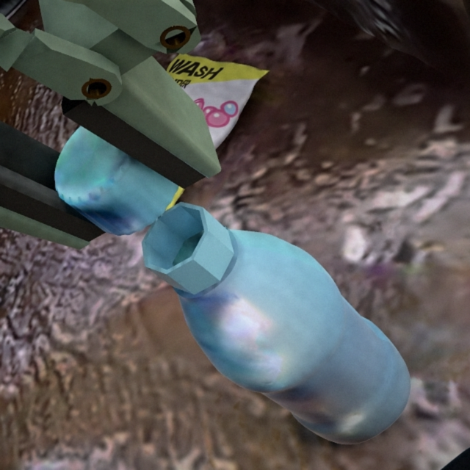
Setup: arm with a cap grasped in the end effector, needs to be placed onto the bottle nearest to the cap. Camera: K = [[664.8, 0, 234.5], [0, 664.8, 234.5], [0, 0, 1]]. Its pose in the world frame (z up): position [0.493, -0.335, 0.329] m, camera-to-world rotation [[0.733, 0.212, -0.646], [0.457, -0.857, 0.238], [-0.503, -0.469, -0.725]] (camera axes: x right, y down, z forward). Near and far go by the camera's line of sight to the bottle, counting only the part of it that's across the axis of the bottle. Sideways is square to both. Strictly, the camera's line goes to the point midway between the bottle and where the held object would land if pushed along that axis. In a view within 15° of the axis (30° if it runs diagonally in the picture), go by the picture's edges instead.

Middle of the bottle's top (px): (173, 236)
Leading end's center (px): (138, 188)
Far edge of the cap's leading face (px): (114, 169)
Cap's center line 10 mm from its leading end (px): (116, 170)
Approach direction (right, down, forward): [0.50, 0.47, 0.73]
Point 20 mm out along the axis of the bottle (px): (135, 205)
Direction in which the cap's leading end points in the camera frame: [0.52, 0.46, 0.72]
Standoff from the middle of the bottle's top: 25.3 mm
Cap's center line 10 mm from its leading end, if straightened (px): (117, 170)
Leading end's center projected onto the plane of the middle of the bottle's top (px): (186, 229)
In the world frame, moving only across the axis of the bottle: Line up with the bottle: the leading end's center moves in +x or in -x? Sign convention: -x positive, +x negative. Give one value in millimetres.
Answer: 3.7
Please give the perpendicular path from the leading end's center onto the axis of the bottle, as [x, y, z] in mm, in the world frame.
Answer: [-3.7, -3.6, 0.0]
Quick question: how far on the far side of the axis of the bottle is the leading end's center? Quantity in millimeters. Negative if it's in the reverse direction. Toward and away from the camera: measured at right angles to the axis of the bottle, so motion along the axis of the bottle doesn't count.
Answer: -2.6
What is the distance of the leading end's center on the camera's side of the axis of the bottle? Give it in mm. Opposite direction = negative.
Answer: 2.6
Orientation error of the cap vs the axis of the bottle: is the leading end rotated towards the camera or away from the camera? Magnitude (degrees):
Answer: 0.8° towards
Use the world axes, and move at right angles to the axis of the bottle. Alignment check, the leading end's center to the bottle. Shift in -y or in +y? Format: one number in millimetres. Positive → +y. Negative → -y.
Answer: -3.6
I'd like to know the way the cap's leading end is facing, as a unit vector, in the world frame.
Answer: [0.02, 0.01, -1.00]
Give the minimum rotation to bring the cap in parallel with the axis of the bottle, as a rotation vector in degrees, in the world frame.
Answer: [-1, 1, 0]
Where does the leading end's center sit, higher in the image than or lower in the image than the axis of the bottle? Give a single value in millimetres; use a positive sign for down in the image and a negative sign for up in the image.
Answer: -4.5
